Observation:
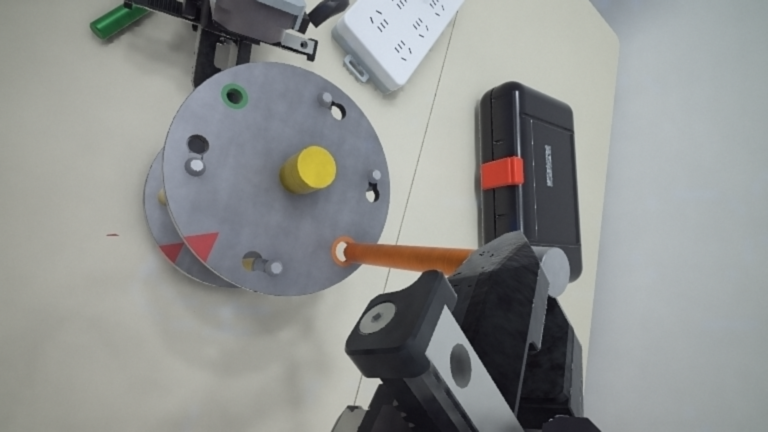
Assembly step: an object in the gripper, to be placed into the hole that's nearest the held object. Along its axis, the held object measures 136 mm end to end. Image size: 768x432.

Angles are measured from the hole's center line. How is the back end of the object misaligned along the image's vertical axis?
Tilted down
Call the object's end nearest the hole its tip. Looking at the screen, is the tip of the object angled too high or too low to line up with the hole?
Too high
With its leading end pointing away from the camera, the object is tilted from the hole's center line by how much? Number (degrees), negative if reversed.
1
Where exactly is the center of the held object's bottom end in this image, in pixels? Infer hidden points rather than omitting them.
[349, 252]
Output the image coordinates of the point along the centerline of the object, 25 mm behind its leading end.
[371, 254]
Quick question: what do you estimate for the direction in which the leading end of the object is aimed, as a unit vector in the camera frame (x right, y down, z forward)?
[-0.56, 0.03, 0.83]
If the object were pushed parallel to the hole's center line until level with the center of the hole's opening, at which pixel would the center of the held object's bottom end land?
[347, 252]
